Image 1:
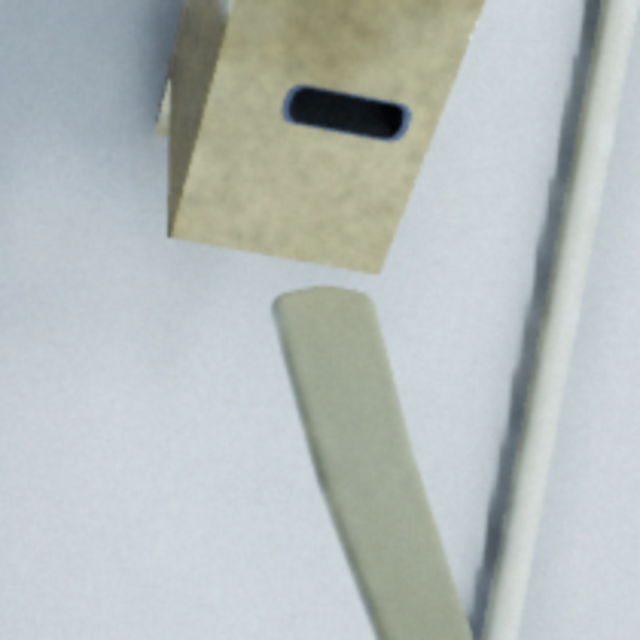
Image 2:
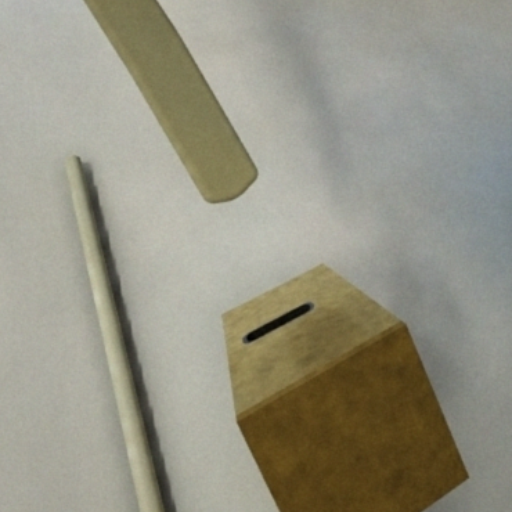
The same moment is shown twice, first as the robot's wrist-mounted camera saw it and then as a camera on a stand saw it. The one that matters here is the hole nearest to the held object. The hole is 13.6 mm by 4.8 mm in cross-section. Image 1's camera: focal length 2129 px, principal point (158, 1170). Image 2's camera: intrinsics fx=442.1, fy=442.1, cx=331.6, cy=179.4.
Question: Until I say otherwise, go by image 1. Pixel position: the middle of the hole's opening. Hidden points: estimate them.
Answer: (346, 113)
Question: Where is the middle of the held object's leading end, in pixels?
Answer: (318, 293)
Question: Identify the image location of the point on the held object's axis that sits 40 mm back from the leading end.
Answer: (373, 535)
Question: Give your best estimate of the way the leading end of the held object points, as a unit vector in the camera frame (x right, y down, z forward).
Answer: [-0.10, -0.84, 0.53]
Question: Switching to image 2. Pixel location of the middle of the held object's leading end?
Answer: (238, 196)
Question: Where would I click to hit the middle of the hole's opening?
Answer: (278, 322)
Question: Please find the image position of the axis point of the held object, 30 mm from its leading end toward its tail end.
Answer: (159, 52)
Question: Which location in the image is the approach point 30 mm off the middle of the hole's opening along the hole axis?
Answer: (215, 181)
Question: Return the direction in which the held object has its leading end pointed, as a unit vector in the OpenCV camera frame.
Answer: [0.41, 0.87, 0.30]
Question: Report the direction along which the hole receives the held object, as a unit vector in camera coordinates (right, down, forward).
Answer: [0.38, 0.92, 0.12]
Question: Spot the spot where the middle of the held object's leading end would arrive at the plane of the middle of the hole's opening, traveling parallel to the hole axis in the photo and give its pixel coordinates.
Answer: (289, 309)
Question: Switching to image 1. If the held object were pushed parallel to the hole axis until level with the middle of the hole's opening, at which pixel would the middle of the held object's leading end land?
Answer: (314, 133)
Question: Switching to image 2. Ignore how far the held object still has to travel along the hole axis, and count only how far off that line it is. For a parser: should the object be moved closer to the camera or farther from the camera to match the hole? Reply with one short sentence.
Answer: It should be moved closer to the camera.
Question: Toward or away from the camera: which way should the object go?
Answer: Toward the camera
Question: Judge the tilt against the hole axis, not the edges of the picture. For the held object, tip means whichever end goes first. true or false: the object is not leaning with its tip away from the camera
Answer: false
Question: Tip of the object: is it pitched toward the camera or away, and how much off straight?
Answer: Away, 9°
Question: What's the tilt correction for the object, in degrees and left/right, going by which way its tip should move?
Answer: 5° left
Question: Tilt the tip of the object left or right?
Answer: Left
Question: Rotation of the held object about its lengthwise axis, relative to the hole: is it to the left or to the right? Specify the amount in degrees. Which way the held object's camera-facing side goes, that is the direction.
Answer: Right, 8°
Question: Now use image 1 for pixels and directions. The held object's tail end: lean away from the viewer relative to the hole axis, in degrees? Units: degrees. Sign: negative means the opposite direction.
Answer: -7
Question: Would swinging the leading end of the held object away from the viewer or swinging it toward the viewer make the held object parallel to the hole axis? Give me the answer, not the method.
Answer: Toward
